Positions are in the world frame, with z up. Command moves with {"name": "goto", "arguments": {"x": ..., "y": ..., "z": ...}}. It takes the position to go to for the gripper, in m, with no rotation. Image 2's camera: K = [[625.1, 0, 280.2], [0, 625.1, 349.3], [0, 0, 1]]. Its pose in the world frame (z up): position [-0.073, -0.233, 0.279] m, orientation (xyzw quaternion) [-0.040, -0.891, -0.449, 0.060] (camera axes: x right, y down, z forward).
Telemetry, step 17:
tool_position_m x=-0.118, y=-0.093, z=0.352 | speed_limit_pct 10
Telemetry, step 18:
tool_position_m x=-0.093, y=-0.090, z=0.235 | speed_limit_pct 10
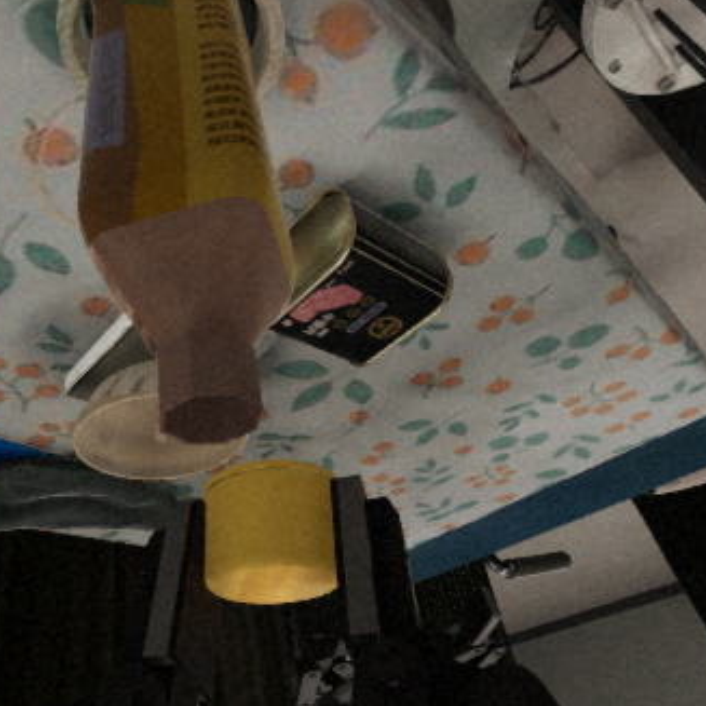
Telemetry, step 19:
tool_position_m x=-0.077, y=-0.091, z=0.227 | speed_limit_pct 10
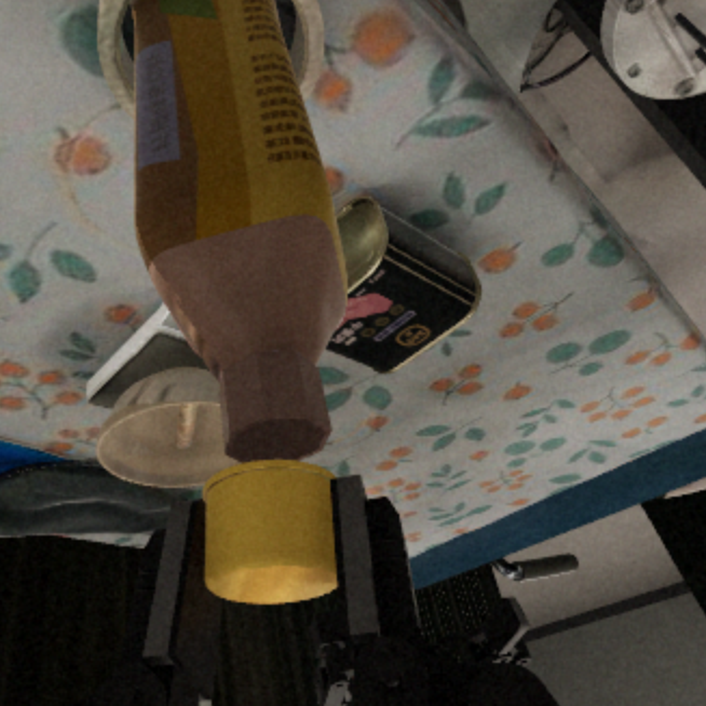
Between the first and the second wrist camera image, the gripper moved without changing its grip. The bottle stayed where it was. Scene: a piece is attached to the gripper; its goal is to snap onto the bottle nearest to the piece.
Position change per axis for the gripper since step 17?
x=0.041, y=0.002, z=-0.125
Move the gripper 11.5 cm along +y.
{"name": "goto", "arguments": {"x": -0.077, "y": 0.024, "z": 0.227}}
